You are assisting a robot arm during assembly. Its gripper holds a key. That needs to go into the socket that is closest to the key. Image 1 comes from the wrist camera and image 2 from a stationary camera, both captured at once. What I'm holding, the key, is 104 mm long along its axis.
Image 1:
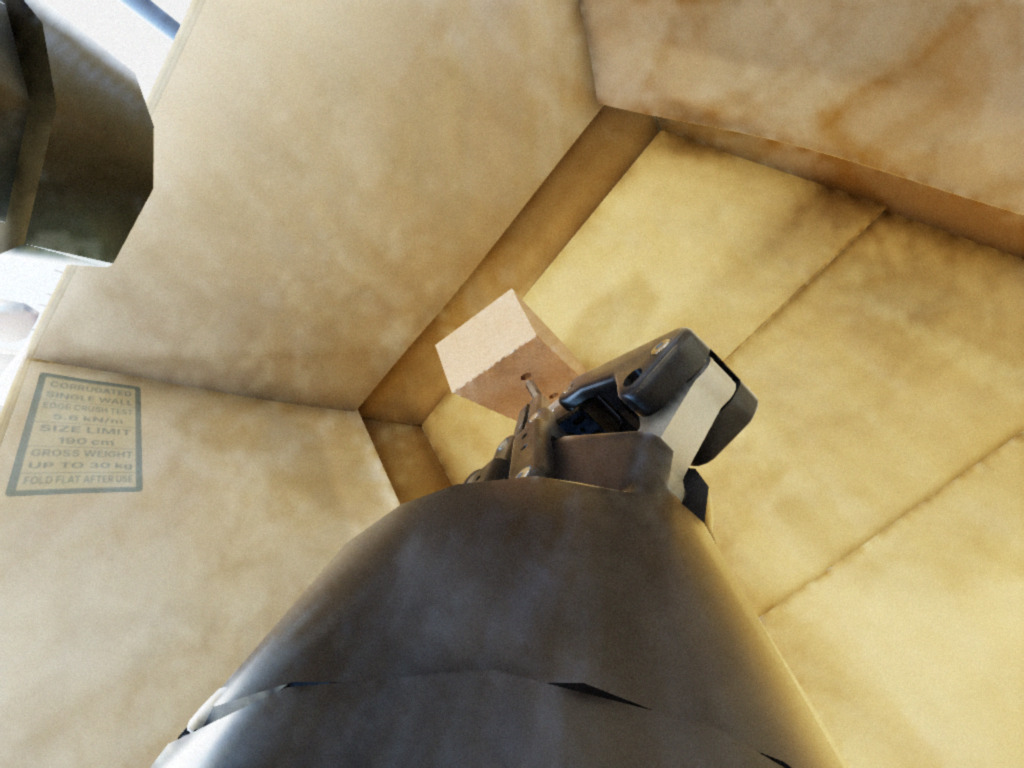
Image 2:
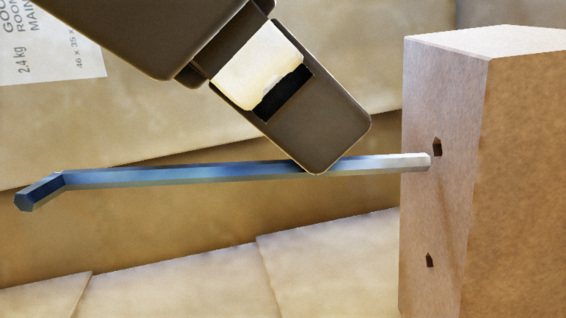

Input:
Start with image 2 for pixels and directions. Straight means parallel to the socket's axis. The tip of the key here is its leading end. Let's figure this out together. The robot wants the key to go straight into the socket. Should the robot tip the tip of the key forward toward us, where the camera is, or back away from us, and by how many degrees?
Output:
Forward toward us, 9 degrees.

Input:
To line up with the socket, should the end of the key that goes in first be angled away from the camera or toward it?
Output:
toward

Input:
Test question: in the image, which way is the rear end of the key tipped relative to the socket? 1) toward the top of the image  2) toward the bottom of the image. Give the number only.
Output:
1

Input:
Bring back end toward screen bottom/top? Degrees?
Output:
Toward screen bottom, 3°

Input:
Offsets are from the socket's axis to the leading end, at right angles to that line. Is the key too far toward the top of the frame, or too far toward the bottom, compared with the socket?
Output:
Too far toward the bottom

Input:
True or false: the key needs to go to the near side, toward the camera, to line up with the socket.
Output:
True
